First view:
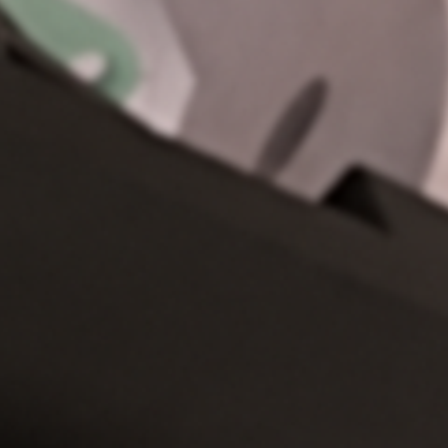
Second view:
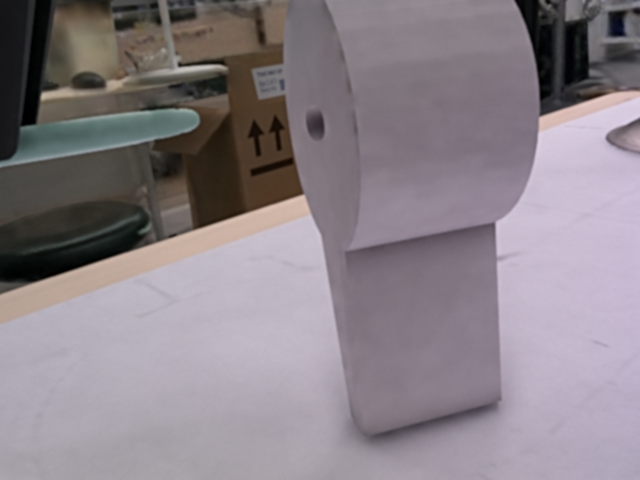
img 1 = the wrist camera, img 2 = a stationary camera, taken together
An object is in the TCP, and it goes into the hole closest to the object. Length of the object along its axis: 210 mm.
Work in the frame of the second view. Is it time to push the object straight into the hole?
No. Move the object 5.3 mm toward the bottom of the picture and 1.2 mm further from the camera. Then push it straight in.
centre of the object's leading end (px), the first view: (134, 89)
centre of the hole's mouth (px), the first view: (289, 132)
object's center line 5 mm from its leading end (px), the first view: (104, 76)
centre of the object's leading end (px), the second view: (199, 118)
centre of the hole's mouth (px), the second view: (314, 123)
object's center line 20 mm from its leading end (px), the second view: (116, 130)
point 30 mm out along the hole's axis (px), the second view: (200, 140)
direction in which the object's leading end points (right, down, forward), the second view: [0.96, -0.19, 0.20]
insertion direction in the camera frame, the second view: [0.96, -0.18, 0.22]
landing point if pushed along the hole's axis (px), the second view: (312, 102)
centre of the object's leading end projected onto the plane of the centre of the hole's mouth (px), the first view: (297, 157)
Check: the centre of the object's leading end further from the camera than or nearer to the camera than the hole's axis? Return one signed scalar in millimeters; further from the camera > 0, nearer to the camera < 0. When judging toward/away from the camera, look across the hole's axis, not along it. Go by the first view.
-4.6
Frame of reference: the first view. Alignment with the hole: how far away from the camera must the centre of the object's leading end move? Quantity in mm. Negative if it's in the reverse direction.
4.6
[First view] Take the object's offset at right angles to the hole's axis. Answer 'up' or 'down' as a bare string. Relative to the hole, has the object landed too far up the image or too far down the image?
down
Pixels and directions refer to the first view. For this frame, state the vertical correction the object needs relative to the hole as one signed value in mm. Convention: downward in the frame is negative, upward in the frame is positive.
+3.0 mm
